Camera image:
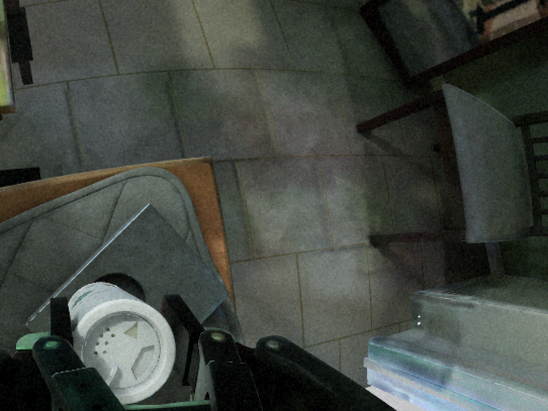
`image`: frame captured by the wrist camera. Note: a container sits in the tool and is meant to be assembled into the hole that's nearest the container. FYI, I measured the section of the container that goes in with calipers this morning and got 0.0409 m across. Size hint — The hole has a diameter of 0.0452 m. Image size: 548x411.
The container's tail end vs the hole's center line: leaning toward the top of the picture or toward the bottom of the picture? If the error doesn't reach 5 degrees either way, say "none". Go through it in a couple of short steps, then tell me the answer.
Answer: Leading end at (100, 316)
50 mm back along its center line: (110, 335)
If it were straight, that would be at (111, 333)
The difference has a component of 1.9 px toward the bottom of the picture
At about 2.1 px/mm, that's 1.9 / 2.1 = 0.9 mm
Its tail end leans asin(0.9 / 50) = 1° that way, so its leading end points toward the top of the picture
Final answer: none

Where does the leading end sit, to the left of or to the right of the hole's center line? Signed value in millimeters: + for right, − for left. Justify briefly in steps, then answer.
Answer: Leading end at (100, 316), hole at (116, 307)
Gap along the axis ≈ 29.7 mm
Pushed straight in, it lands at (95, 310)
Its miss has a component of 20.9 px left
Scale that way ≈ 1.51 px/mm
Offset = 20.9 / 1.51 = 13.8 mm
Final answer: -13.8

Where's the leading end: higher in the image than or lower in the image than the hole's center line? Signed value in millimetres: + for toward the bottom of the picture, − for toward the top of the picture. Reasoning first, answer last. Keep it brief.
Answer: Leading end at (100, 316), hole at (116, 307)
Gap along the axis ≈ 29.7 mm
Pushed straight in, it lands at (95, 310)
Its miss has a component of 3.1 px toward the bottom of the picture
Scale that way ≈ 1.51 px/mm
Offset = 3.1 / 1.51 = 2.1 mm
Final answer: 2.1
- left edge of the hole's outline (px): (82, 306)
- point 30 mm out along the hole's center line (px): (123, 313)
